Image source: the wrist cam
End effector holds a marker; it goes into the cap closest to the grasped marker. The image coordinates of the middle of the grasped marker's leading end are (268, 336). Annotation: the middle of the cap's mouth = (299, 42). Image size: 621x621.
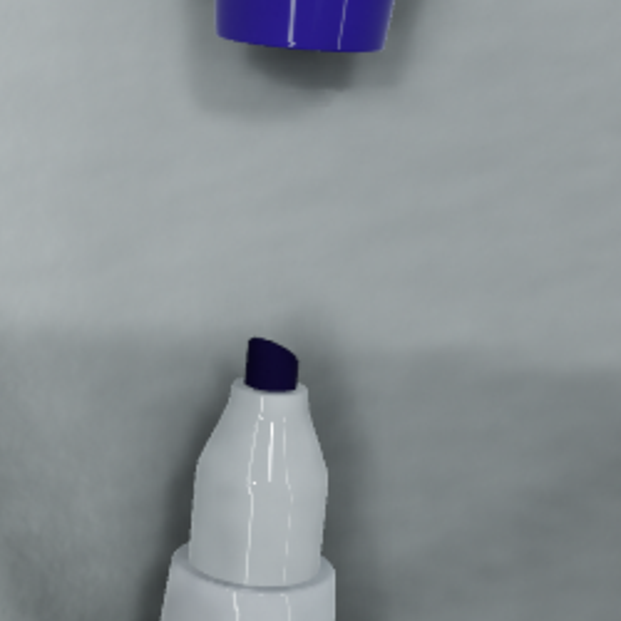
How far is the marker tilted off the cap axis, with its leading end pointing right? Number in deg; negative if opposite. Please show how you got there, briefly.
Leading end at (268, 336)
20 mm back along its center line: (248, 547)
If it were straight, that would be at (247, 546)
The difference has a component of 1.2 px right
At about 10.9 px/mm, that's 1.2 / 10.9 = 0.1 mm
Its tail end leans asin(0.1 / 20) = 0° that way
Answer: 0
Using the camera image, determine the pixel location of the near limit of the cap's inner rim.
(298, 48)
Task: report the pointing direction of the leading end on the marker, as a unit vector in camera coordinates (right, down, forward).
[0.07, -0.96, -0.27]
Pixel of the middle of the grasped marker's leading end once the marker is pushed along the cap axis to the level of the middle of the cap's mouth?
(297, 44)
